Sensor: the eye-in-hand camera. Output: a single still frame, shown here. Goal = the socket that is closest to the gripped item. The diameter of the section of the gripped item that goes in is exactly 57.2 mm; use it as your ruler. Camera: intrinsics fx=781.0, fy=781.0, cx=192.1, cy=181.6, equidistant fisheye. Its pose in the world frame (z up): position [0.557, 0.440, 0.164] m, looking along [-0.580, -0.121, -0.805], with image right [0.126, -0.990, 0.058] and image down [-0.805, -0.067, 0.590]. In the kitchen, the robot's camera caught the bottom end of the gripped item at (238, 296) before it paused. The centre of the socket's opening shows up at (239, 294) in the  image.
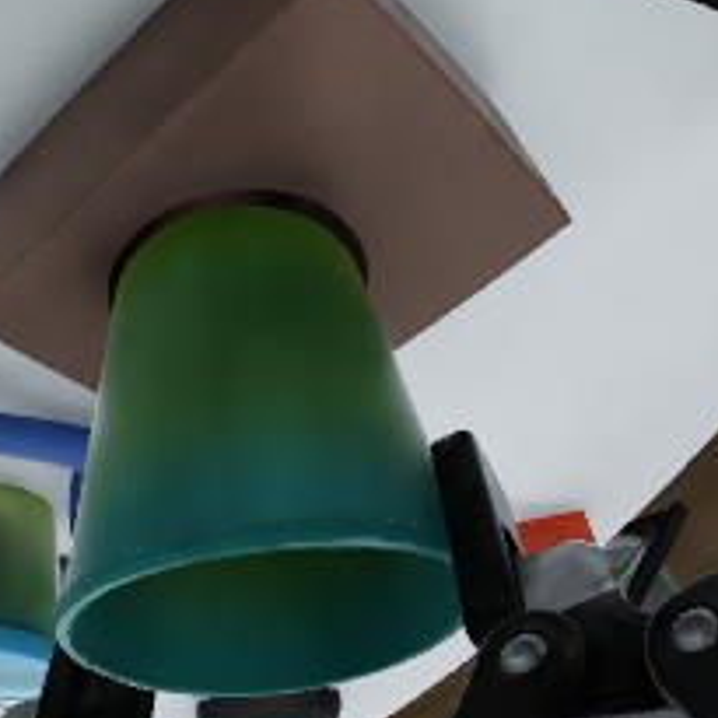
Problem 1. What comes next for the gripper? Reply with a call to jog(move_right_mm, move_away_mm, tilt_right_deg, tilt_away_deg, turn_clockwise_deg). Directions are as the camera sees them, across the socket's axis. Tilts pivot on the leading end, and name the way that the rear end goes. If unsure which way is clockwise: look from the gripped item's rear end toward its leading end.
jog(0.4, 2.8, 1, 1, 0)
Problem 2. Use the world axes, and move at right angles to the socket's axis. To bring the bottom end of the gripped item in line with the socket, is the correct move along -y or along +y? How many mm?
1.2 mm -y
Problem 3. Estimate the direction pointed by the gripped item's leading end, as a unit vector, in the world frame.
[-0.01, -0.02, -1.00]
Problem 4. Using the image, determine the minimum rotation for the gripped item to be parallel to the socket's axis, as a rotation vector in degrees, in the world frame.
[1, 0, 0]
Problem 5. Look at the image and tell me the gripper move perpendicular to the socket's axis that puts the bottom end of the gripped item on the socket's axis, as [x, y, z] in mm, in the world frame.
[-2.6, -1.2, 0.0]
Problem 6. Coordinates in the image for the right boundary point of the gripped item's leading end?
(356, 279)
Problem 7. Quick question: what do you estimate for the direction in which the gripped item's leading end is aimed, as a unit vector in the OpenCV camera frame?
[-0.04, -0.58, 0.81]
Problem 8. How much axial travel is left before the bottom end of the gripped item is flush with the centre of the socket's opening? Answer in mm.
3.2 mm
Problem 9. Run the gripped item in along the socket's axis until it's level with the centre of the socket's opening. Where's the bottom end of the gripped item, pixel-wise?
(236, 286)
